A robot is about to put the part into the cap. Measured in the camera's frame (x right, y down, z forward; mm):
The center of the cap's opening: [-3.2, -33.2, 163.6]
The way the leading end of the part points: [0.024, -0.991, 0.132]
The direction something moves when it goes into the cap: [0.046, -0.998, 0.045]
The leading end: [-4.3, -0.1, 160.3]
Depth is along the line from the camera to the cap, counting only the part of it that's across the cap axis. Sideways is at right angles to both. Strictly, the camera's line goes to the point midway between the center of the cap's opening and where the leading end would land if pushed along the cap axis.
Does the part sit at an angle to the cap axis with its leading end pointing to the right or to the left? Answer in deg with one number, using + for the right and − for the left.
-1.1

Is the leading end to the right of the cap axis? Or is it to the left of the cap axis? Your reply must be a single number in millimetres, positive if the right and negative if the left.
0.4

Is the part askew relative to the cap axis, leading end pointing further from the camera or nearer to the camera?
Further

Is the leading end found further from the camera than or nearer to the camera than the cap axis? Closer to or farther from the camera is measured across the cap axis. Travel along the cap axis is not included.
Nearer
